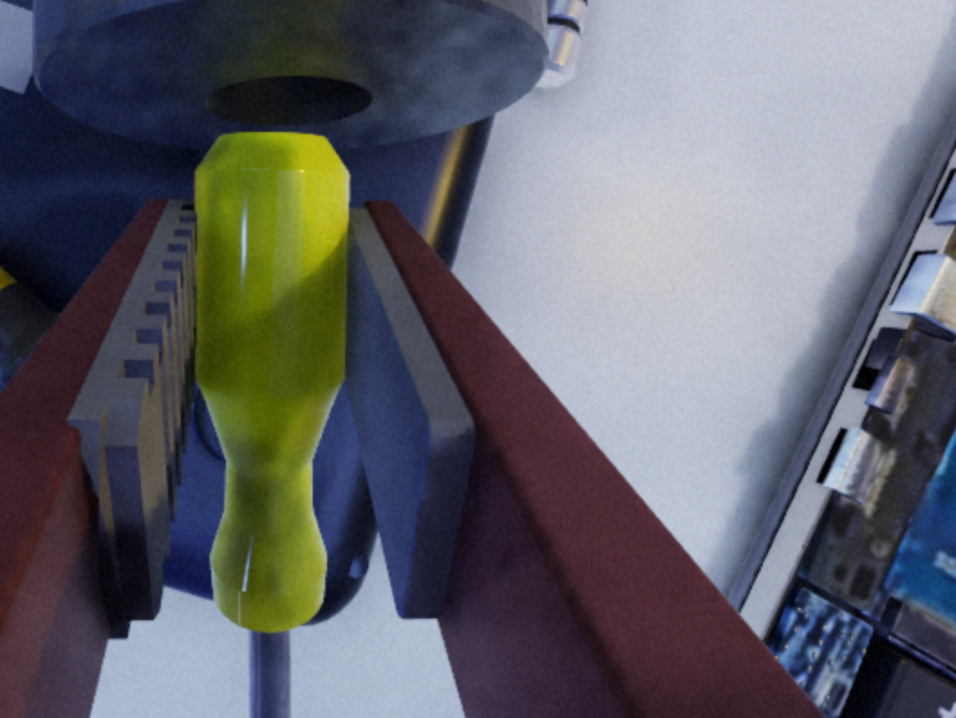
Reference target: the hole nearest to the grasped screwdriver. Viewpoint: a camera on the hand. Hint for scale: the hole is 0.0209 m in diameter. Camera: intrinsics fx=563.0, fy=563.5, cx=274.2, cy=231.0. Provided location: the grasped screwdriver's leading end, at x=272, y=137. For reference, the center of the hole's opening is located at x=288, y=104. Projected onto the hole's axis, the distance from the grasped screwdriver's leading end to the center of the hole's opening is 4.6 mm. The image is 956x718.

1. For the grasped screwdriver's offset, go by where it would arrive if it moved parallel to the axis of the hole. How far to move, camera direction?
2 mm away from the camera.

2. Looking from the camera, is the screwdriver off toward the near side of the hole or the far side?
Near side

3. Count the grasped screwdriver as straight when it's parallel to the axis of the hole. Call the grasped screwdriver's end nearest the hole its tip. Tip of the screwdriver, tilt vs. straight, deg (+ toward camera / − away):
7°

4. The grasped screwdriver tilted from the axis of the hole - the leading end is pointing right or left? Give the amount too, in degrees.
Right, 1°
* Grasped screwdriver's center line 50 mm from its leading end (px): x=270, y=533
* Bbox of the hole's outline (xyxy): [205, 75, 372, 125]
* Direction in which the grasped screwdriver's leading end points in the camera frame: [0.01, -1.00, -0.05]
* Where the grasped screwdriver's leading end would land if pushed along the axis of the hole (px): x=271, y=100
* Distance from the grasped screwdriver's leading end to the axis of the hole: 3 mm
